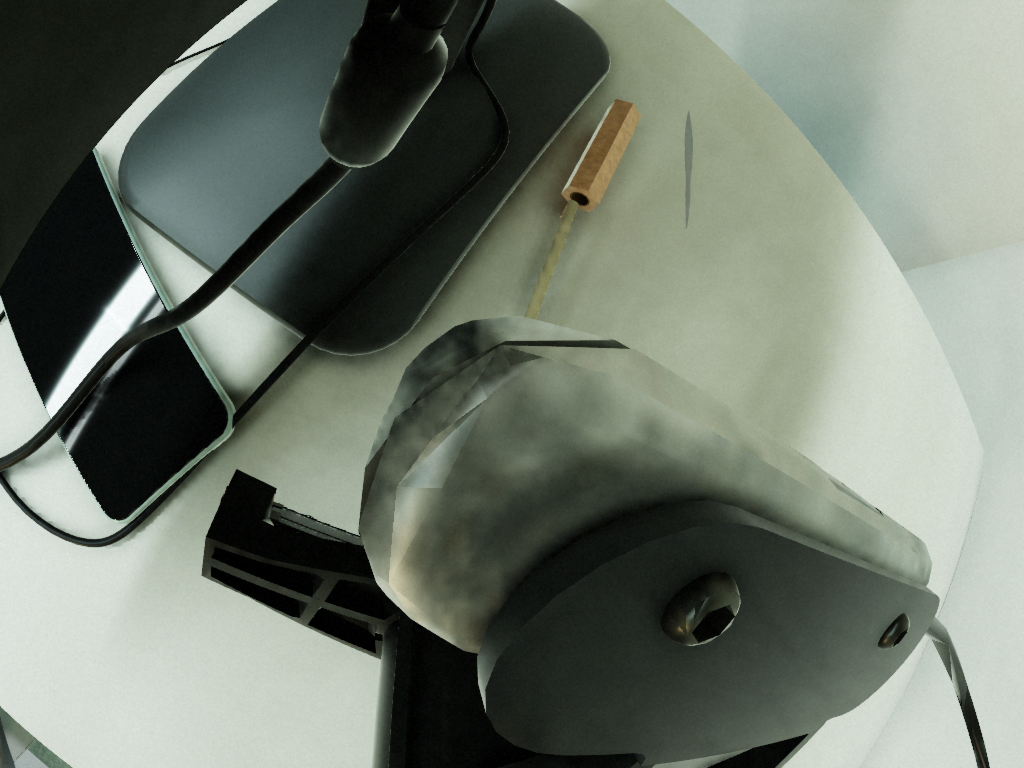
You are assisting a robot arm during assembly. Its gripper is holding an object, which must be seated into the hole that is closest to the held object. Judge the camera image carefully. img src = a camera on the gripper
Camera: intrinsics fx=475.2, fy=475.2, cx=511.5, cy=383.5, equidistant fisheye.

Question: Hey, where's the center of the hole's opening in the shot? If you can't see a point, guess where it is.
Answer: (579, 199)

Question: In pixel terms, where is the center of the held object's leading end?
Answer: (573, 202)

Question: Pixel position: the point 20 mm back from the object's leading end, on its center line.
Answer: (558, 242)

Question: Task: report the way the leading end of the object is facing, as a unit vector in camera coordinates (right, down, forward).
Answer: [0.35, -0.93, 0.11]

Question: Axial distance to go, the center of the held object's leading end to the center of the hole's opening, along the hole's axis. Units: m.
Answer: 0.0027 m

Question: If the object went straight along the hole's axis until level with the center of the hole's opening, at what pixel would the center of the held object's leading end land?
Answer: (576, 198)

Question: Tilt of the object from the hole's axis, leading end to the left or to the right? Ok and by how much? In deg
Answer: 5° left

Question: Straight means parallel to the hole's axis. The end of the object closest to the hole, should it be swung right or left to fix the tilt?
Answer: It should be swung right.

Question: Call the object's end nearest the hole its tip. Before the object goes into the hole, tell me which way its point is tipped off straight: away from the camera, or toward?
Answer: Toward

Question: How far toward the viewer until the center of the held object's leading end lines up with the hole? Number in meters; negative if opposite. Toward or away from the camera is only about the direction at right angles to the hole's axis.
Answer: 0.0008

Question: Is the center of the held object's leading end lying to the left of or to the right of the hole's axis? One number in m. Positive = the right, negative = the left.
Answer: -0.0015

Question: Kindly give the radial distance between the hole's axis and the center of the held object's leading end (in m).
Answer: 0.0017
